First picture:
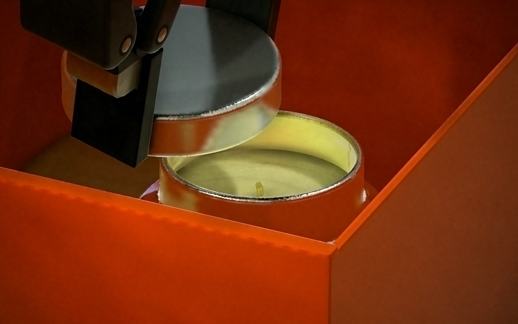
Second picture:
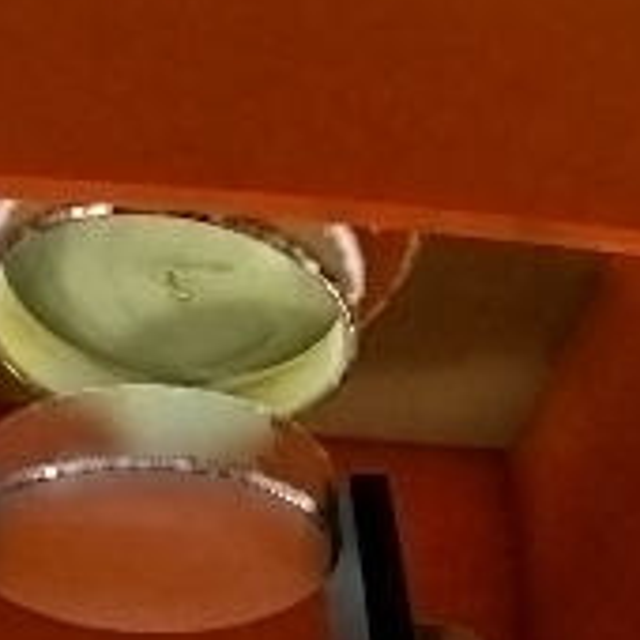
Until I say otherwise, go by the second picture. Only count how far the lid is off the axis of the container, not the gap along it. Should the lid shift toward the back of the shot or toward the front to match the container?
Toward the front
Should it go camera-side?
Yes.
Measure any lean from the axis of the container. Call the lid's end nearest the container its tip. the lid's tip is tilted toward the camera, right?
no
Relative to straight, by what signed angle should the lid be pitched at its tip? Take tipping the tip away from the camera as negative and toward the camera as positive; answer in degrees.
+5°
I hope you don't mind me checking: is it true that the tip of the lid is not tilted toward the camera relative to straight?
Yes
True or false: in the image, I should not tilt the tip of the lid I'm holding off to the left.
True
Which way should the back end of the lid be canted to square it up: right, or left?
It should be canted left.
